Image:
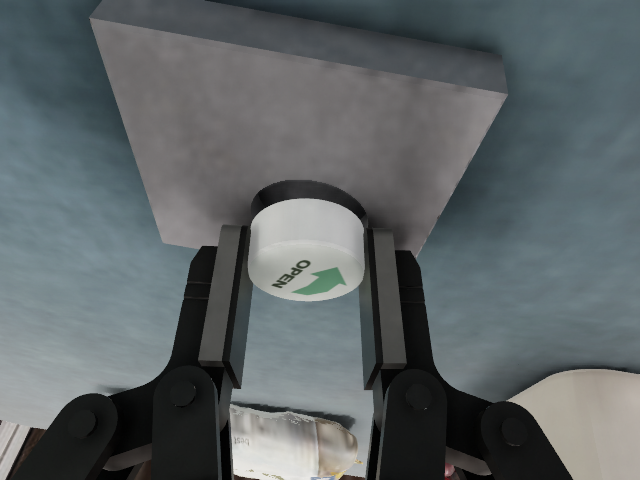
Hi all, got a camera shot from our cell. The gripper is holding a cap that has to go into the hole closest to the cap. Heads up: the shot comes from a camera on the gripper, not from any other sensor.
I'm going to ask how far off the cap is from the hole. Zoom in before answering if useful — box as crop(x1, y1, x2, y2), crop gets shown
crop(210, 100, 420, 310)
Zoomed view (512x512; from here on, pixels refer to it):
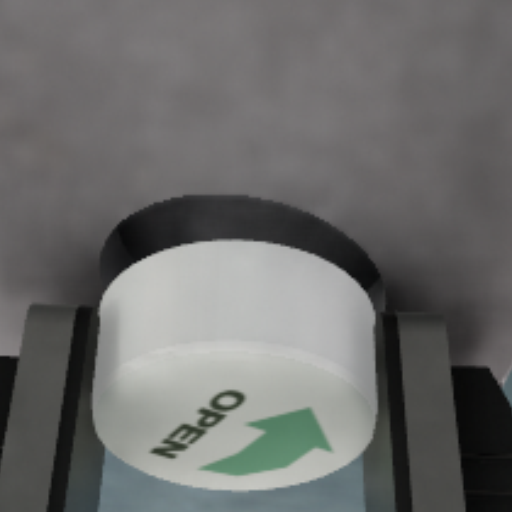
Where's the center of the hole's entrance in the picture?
(241, 292)
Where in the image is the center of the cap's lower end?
(237, 326)
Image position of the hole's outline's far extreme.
(227, 368)
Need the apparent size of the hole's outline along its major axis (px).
289 px
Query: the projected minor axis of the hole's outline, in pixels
173 px
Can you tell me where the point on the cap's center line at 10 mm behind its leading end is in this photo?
(235, 400)
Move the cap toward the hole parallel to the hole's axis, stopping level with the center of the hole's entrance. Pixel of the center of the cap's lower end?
(240, 311)
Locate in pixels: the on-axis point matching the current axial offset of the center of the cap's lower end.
(238, 307)
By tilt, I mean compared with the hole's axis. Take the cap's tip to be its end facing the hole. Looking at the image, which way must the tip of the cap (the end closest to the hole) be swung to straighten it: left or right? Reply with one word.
right
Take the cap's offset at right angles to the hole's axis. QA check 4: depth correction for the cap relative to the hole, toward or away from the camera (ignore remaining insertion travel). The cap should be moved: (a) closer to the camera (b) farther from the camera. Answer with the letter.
a
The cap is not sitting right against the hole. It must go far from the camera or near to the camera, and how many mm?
Near to the camera, by 4 mm.
